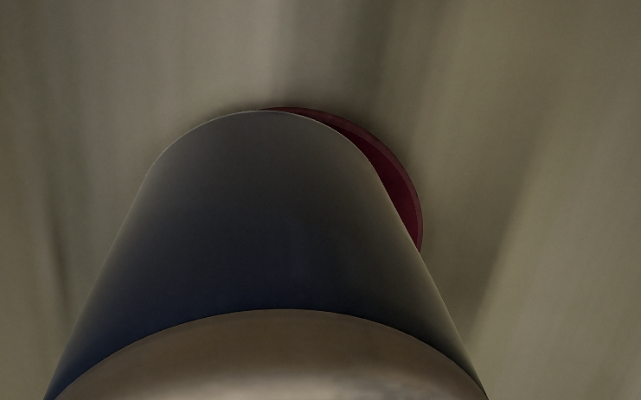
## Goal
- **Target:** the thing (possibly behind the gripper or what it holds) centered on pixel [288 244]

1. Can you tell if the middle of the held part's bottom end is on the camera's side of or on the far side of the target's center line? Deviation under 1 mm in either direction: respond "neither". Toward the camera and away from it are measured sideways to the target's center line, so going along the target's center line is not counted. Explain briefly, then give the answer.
Leading end at (264, 234), target at (288, 244)
Gap along the axis ≈ 9.2 mm
Pushed straight on, it lands at (264, 220)
Its miss has a component of 24.3 px towards the camera
Scale that way ≈ 2.59 px/mm
Offset = 24.3 / 2.59 = 9.4 mm
Answer: camera's side
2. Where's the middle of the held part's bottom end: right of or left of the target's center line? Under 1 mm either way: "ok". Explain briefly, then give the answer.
Leading end at (264, 234), target at (288, 244)
Gap along the axis ≈ 9.2 mm
Pushed straight on, it lands at (264, 220)
Its miss has a component of 22.9 px left
Scale that way ≈ 3.01 px/mm
Offset = 22.9 / 3.01 = 7.6 mm
Answer: left
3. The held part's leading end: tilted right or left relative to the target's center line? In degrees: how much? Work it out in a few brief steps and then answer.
Leading end at (264, 234)
50 mm back along its center line: (266, 344)
If it were straight, that would be at (261, 346)
The difference has a component of 4.6 px right
At about 4.39 px/mm, that's 4.6 / 4.39 = 1.0 mm
Its rear end leans asin(1.0 / 50) = 1° that way, so its leading end points left
Answer: 1 degree left
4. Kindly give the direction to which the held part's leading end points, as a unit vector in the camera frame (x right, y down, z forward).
[-0.10, -0.43, 0.90]
